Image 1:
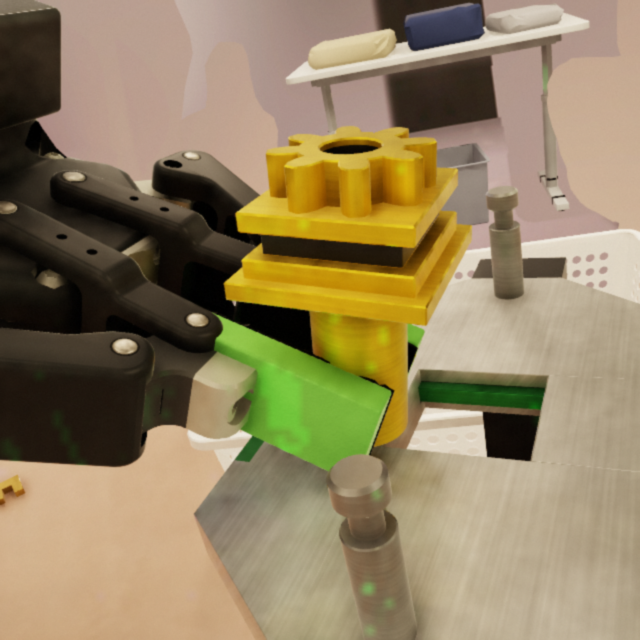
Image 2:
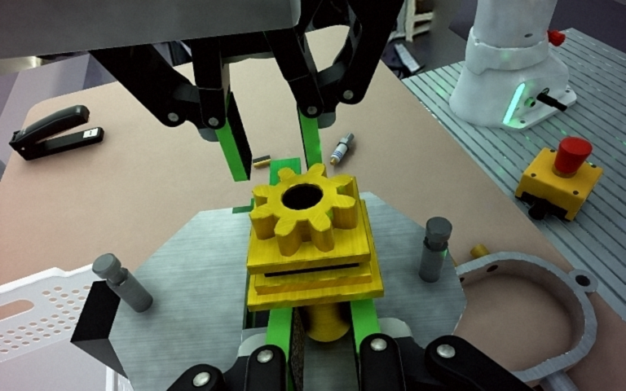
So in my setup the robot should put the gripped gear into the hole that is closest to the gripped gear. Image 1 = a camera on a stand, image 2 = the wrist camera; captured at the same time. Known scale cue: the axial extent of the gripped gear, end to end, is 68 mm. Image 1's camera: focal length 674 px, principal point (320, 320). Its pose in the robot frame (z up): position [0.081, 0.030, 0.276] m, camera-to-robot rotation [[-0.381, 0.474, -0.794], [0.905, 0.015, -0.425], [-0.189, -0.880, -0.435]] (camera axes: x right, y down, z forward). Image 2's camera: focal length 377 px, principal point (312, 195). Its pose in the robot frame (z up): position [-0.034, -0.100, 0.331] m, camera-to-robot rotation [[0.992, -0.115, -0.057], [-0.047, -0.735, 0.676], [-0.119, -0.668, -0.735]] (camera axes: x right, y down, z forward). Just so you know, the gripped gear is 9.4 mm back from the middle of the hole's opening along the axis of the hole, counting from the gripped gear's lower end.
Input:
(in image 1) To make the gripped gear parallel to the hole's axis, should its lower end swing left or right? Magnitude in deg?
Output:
Right, 7°
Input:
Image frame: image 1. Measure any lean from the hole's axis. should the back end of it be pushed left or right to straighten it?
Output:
left
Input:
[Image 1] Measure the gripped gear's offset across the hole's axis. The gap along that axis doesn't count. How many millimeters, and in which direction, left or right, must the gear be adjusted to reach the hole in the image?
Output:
26.7 mm, right
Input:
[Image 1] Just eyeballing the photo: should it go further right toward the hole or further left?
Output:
It should go further right.
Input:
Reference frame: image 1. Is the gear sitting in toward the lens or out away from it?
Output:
in
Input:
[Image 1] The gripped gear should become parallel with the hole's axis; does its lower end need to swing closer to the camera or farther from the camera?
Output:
Closer
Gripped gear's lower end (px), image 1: (363, 419)
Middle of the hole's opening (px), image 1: (468, 409)
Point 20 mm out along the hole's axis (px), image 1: (460, 343)
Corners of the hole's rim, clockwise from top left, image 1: (419, 369), (548, 375), (530, 460), (381, 445)
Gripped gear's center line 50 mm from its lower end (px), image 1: (354, 230)
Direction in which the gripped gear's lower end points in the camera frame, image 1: [0.07, 0.88, 0.48]
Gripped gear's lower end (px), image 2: (326, 317)
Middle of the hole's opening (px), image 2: (283, 288)
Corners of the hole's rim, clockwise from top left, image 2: (248, 260), (318, 252), (323, 321), (242, 329)
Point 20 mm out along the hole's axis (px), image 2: (274, 266)
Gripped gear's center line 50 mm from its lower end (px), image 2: (310, 235)
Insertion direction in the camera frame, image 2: [0.12, 0.67, 0.73]
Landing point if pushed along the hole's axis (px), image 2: (328, 326)
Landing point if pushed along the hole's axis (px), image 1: (369, 449)
